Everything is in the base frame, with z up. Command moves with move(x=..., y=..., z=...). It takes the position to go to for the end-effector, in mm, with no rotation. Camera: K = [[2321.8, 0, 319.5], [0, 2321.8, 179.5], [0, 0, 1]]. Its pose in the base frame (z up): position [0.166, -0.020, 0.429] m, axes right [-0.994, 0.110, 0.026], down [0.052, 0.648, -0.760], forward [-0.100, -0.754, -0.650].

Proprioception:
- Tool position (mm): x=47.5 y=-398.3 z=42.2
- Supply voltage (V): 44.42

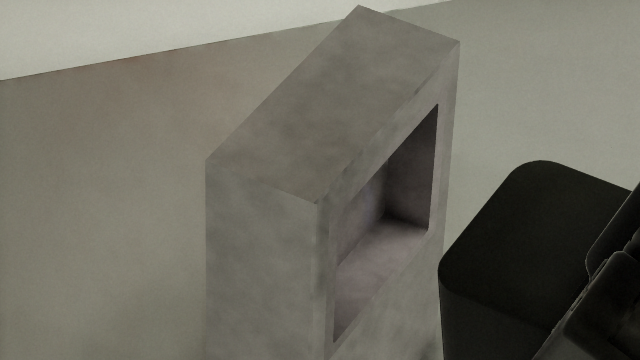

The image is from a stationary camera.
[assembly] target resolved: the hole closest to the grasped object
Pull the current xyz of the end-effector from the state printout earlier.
x=47.5 y=-398.3 z=42.2

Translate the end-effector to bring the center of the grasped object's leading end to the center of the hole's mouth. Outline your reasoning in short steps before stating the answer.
Now at x=47.5 y=-398.3 z=42.2
Move by x=20.2 y=-17.4 z=1.2
x: 47.5 + 20.2 = 67.7
y: -398.3 - 17.4 = -415.7
z: 42.2 + 1.2 = 43.4
Answer: move(x=67.7, y=-415.7, z=43.4)
